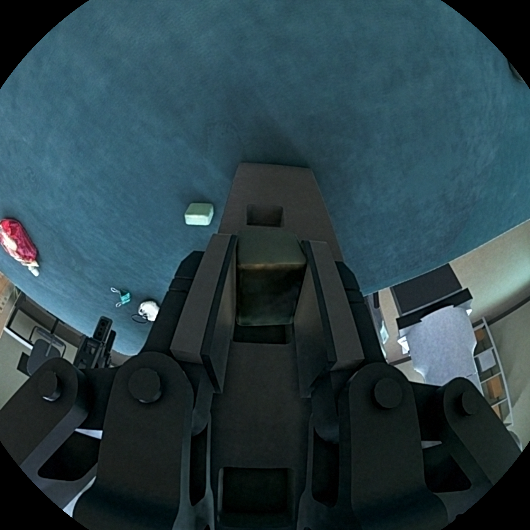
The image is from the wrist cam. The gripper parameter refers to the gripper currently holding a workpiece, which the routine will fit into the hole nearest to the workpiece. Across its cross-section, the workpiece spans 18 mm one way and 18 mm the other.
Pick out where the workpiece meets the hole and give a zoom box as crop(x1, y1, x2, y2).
crop(190, 230, 370, 410)
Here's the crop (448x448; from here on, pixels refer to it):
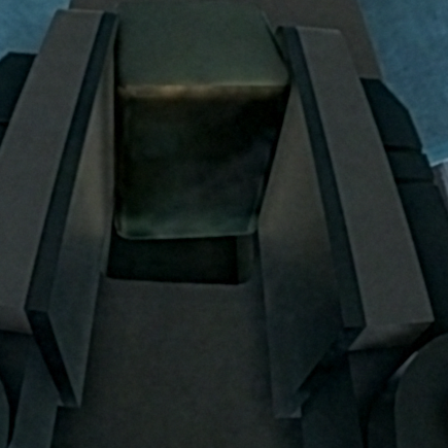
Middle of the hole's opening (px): (178, 214)
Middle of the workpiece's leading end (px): (181, 186)
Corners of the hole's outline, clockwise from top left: (111, 150), (247, 158), (254, 285), (97, 277)
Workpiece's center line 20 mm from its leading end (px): (196, 59)
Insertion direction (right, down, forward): [-0.08, 0.67, 0.74]
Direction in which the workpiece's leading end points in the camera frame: [-0.08, 0.80, 0.59]
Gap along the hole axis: 7.7 mm
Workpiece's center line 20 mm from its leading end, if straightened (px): (195, 83)
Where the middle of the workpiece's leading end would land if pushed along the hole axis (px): (178, 214)
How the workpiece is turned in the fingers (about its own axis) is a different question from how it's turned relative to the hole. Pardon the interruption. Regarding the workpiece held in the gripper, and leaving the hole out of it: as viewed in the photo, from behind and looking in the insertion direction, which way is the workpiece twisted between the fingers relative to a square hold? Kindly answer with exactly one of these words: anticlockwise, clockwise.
anticlockwise
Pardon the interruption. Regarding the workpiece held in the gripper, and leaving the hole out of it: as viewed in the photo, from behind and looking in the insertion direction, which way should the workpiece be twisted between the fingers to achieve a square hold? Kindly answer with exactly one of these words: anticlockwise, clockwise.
clockwise
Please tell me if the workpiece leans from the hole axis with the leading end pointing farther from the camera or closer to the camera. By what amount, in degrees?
Closer, 11°
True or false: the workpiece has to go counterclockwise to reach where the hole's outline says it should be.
False.
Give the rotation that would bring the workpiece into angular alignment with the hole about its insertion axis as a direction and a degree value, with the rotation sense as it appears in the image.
clockwise 7 deg
